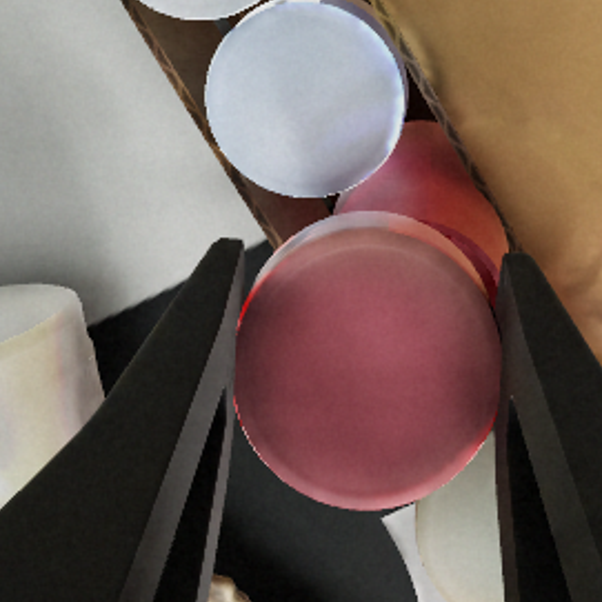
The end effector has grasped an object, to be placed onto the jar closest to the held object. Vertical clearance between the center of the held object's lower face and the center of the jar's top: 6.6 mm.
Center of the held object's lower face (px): (368, 341)
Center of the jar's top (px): (410, 317)
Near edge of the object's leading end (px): (383, 210)
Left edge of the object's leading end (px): (240, 325)
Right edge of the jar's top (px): (511, 332)
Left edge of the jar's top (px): (310, 303)
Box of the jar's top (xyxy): [311, 219, 511, 414]
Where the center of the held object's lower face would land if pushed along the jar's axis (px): (372, 315)
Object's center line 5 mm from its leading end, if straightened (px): (364, 363)

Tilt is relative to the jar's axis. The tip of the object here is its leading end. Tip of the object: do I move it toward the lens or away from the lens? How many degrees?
Toward the lens, 9°

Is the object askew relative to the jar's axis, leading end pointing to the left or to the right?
Left
